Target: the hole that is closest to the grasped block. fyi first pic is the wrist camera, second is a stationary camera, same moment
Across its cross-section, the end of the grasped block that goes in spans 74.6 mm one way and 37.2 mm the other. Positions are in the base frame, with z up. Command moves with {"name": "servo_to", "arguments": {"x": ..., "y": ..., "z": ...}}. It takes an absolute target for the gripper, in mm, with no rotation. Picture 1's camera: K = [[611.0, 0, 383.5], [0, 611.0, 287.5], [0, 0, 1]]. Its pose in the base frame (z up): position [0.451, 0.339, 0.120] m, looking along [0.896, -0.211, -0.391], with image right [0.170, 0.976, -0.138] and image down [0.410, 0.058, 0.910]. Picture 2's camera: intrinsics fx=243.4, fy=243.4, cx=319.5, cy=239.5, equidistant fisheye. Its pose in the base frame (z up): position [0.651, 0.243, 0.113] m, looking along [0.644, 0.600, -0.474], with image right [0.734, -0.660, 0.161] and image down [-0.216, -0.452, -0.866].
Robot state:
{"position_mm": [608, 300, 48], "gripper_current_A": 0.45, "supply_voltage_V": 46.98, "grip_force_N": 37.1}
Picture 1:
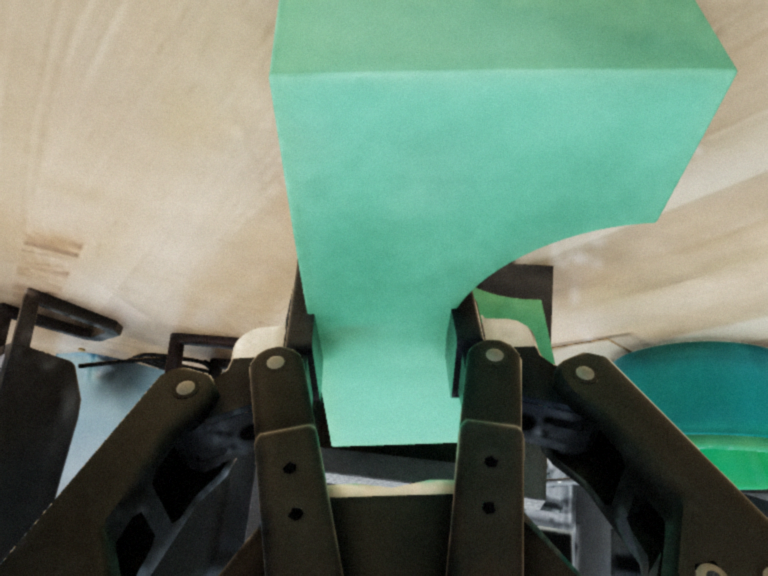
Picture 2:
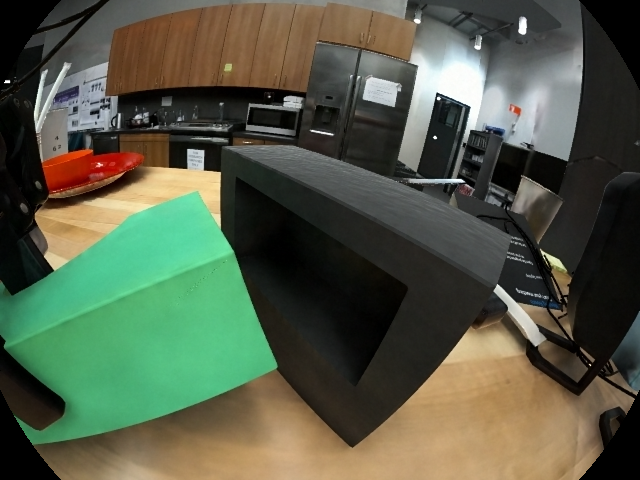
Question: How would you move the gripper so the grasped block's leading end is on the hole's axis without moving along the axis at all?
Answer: {"name": "servo_to", "arguments": {"x": 608, "y": 285, "z": 48}}
